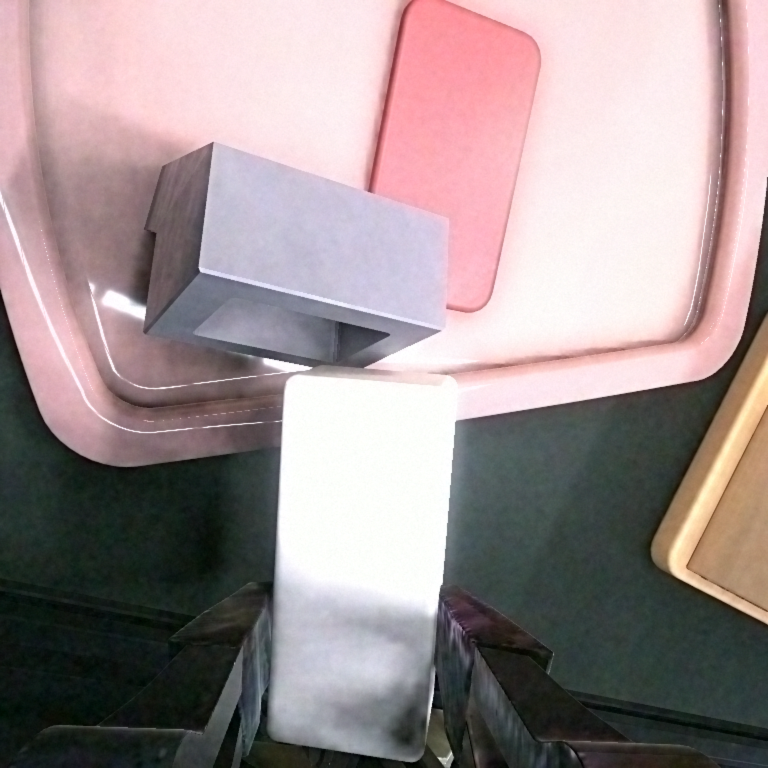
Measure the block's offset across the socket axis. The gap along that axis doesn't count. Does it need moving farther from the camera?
No.

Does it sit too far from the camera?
Yes.

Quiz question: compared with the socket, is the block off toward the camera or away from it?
Away from it

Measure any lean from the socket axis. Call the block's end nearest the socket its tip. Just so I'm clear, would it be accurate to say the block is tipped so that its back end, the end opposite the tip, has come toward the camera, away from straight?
No

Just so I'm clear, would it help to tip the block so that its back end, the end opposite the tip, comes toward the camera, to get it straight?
Yes

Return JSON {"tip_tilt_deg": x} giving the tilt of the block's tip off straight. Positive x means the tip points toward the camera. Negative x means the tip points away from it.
{"tip_tilt_deg": 22}

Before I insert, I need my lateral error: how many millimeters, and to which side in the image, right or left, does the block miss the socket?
17 mm, right
